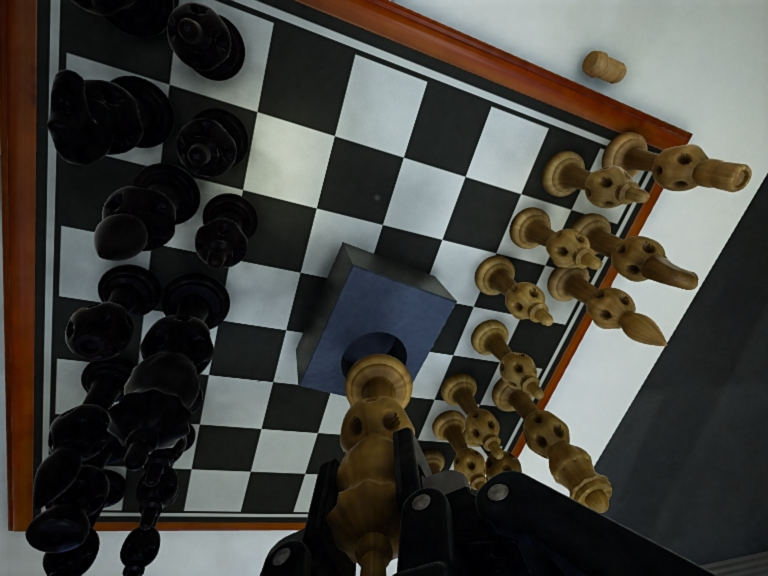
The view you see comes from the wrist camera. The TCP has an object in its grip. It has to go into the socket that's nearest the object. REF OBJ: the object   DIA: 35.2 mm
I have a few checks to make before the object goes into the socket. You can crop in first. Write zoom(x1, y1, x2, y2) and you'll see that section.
zoom(160, 196, 540, 576)
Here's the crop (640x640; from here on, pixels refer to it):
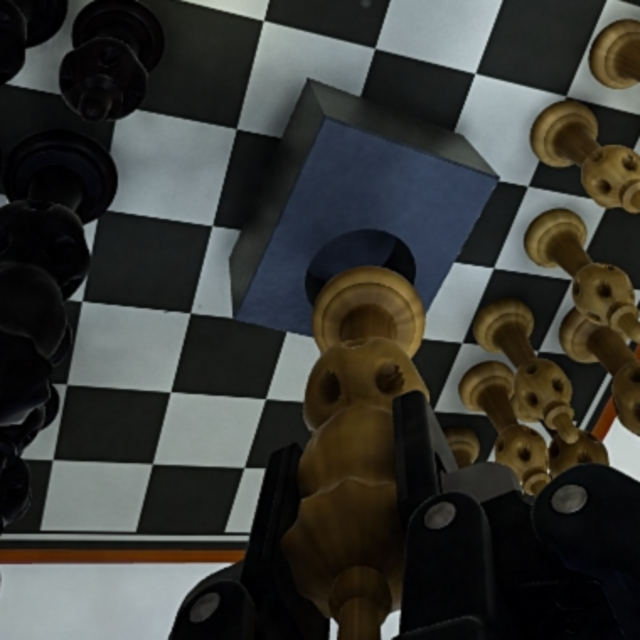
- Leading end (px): (368, 317)
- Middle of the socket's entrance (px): (361, 278)
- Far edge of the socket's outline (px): (376, 320)
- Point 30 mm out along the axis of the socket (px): (381, 334)
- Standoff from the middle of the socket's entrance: 20 mm
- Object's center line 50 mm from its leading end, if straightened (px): (411, 438)
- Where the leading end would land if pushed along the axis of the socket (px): (355, 281)
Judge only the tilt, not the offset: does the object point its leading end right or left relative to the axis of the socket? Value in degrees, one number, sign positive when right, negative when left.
8
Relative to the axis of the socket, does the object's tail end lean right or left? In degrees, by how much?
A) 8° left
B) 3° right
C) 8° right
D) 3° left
A
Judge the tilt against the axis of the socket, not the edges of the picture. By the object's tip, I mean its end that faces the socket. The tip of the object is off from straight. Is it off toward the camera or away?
away
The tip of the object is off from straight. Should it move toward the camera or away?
toward
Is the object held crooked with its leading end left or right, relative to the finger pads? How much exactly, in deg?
0°
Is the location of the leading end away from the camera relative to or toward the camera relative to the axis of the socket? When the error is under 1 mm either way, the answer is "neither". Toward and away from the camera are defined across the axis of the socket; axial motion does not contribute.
neither
